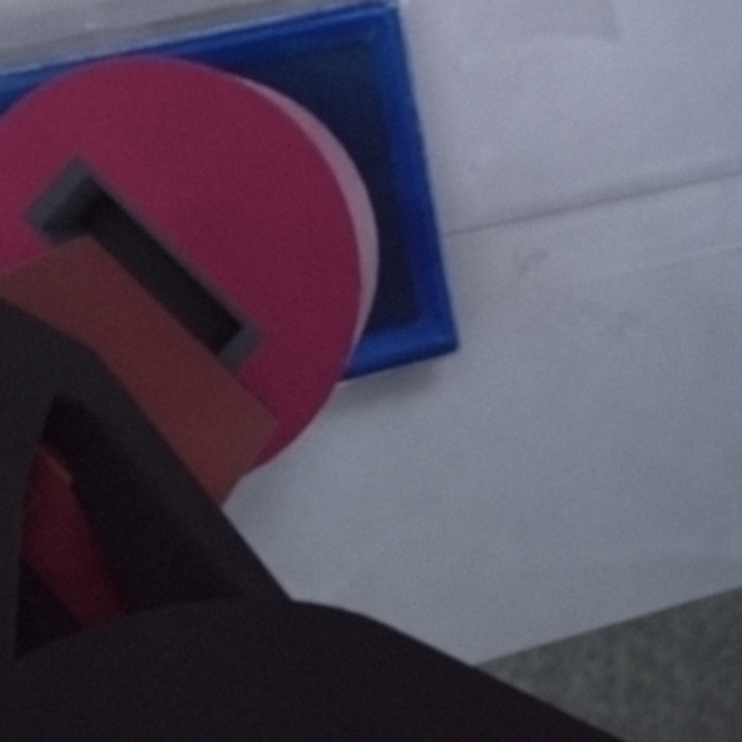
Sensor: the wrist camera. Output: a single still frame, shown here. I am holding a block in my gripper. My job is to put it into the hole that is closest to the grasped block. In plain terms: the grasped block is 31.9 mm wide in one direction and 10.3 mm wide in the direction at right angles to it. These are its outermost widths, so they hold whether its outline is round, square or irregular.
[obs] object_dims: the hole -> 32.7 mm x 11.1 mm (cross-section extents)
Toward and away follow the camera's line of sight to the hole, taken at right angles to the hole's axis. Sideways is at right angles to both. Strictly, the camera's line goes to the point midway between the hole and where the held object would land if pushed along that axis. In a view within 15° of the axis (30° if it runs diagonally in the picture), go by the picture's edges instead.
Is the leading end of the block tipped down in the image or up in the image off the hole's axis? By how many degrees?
up, 2°

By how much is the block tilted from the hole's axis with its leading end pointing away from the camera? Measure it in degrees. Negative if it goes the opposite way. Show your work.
Leading end at [159, 352]
30 mm back along its center line: [62, 431]
If it were straight, that would be at [81, 408]
The difference has a component of 27.8 px farther from the camera
At about 9.83 px/mm, that's 27.8 / 9.83 = 2.8 mm
Its back end leans asin(2.8 / 30) = 5° that way, so its leading end points closer to the camera
Answer: -5

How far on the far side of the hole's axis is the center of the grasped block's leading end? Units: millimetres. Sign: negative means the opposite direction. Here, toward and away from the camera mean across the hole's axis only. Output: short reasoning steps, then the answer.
Leading end at [159, 352], hole at [140, 275]
Gap along the axis ≈ 27.8 mm
Pushed straight in, it lands at [207, 318]
Its miss has a component of 39.3 px closer to the camera
Scale that way ≈ 6.52 px/mm
Offset = 39.3 / 6.52 = 6.0 mm
Answer: -6.0

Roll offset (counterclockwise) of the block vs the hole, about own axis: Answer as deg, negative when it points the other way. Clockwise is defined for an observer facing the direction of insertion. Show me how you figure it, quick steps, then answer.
Across its leading end, its midline runs from [68, 262] to [255, 446]
Matched to the hole, that would run from [69, 262] to [254, 447]
So it's rolled about 0°
Answer: 0
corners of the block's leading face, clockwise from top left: [93, 233], [282, 416], [227, 475], [43, 292]
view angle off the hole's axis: 17°
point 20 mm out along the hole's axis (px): [99, 292]
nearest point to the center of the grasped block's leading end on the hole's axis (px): [80, 299]
